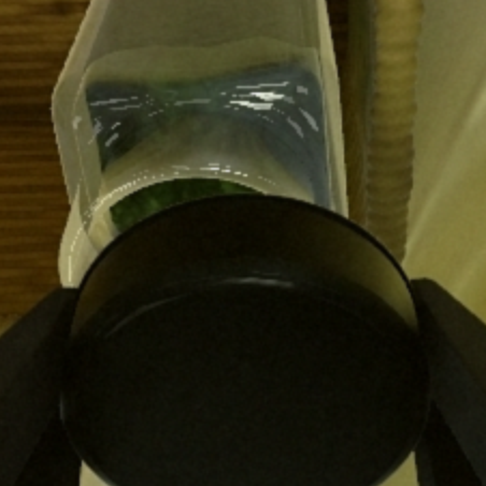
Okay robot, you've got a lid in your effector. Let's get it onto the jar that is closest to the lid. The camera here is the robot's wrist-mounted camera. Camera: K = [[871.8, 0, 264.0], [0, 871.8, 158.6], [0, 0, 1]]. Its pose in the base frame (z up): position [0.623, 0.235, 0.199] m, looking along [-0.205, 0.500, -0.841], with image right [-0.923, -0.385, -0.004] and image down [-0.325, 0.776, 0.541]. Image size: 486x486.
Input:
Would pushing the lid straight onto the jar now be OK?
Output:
Not yet. Shift the lid 0.006 m to the left and 0.002 m toward the viewer. Then push it straight on.

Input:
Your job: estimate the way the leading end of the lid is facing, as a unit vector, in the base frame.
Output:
[0.01, 0.03, -1.00]

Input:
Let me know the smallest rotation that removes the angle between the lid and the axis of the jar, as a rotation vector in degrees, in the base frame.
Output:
[-2, 1, 0]

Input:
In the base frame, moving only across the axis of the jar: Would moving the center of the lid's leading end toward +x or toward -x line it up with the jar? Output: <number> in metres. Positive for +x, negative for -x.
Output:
0.007

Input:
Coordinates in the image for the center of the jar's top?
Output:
(199, 281)

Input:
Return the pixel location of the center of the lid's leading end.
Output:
(245, 334)

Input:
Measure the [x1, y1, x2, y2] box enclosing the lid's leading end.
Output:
[71, 192, 418, 450]

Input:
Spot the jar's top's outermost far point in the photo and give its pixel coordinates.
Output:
(194, 381)

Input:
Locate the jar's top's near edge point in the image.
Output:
(204, 162)
